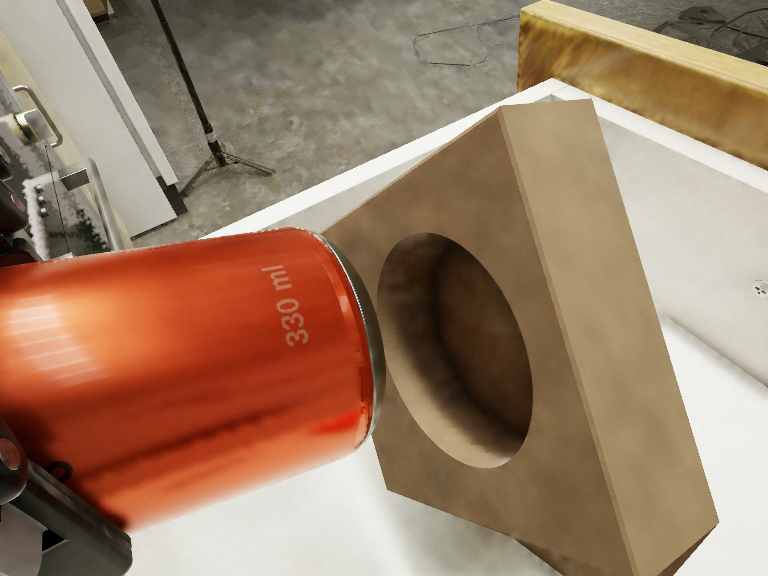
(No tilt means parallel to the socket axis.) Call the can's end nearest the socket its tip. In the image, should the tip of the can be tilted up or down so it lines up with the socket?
up
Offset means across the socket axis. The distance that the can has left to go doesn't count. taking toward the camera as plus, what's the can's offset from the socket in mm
-17.3 mm
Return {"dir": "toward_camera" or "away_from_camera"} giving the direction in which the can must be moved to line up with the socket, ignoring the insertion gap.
{"dir": "toward_camera"}
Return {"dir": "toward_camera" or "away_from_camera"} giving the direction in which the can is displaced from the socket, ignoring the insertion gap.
{"dir": "away_from_camera"}
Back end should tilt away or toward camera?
toward
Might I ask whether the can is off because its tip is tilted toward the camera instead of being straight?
Yes
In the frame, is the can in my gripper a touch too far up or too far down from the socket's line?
up
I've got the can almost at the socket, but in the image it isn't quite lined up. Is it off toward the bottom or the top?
top
